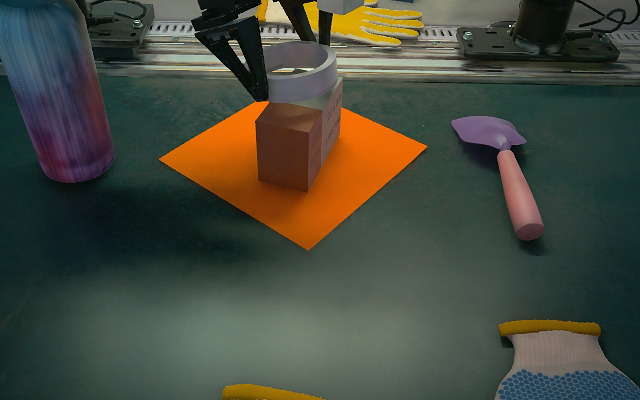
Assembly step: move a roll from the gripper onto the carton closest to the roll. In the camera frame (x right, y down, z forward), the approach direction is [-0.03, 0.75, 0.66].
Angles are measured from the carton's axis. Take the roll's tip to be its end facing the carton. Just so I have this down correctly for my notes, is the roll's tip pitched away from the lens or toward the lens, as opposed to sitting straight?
Toward
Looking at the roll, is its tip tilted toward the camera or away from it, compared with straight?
toward
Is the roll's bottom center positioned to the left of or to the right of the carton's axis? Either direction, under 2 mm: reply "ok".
left
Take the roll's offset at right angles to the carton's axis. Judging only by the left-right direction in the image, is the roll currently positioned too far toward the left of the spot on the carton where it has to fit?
Yes
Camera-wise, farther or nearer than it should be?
Farther
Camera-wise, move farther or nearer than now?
Nearer
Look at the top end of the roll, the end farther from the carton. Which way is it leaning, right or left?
Left
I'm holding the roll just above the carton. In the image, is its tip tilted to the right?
Yes
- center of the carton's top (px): (301, 97)
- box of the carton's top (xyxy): [254, 67, 343, 132]
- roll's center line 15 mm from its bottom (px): (291, 67)
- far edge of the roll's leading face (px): (293, 63)
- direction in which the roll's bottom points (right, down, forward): [0.09, 0.80, 0.59]
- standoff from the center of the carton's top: 8.9 mm
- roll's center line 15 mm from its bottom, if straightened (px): (293, 68)
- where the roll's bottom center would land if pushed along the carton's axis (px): (293, 90)
